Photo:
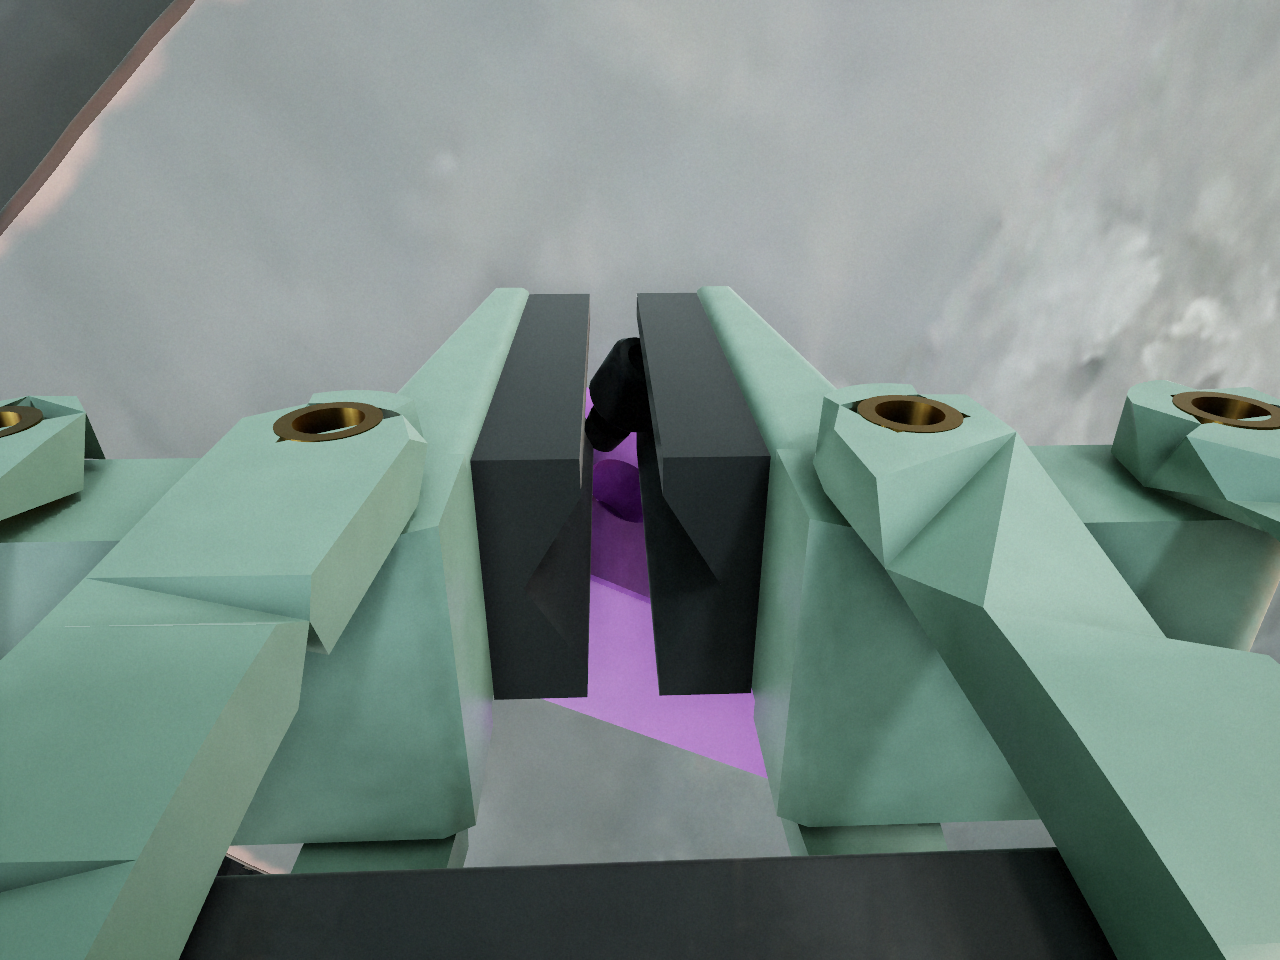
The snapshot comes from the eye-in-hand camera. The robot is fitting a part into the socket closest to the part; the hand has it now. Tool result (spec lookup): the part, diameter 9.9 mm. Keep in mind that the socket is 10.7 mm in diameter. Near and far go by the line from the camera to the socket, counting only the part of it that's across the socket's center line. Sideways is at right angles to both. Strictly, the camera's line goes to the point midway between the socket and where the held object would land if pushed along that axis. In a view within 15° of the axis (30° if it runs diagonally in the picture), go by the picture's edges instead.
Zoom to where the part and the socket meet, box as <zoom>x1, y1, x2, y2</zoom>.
<zoom>470, 310, 730, 570</zoom>
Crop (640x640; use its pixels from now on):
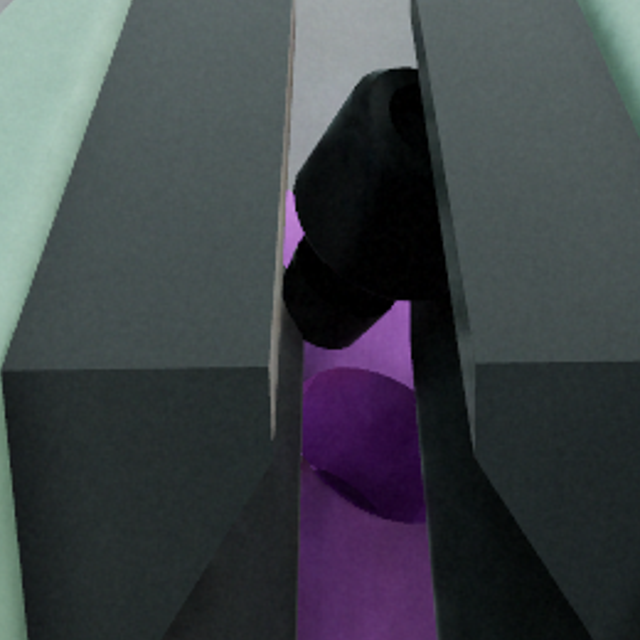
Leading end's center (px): (314, 317)
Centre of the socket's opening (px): (381, 443)
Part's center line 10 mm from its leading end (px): (405, 191)
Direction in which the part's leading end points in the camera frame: [-0.49, 0.60, 0.63]
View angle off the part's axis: 51°
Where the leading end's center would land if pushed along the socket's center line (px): (288, 357)
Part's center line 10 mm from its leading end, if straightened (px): (400, 186)
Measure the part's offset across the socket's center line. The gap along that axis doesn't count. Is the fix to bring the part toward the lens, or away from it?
Toward the lens, 1.5 mm.
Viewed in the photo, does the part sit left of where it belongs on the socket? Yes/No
Yes
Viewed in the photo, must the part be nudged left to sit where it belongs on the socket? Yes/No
No
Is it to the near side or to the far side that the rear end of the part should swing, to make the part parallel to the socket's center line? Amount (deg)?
0°
